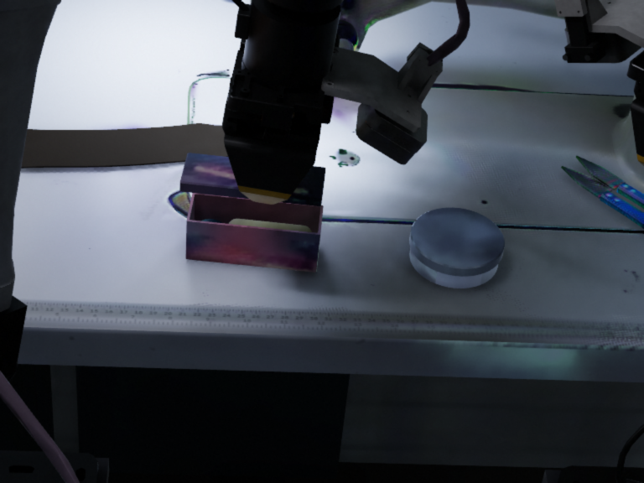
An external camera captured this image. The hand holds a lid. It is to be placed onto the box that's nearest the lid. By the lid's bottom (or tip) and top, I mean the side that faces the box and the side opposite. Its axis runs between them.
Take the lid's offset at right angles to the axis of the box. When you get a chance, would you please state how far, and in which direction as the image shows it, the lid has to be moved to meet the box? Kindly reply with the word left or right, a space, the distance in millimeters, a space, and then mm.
right 2.8 mm

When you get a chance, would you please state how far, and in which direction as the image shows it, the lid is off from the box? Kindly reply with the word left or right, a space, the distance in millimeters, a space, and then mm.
left 2.8 mm

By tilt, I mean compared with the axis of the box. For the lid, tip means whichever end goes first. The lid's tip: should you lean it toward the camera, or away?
away

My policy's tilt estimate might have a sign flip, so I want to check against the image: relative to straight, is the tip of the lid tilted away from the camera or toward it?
The tip is tilted toward the camera.
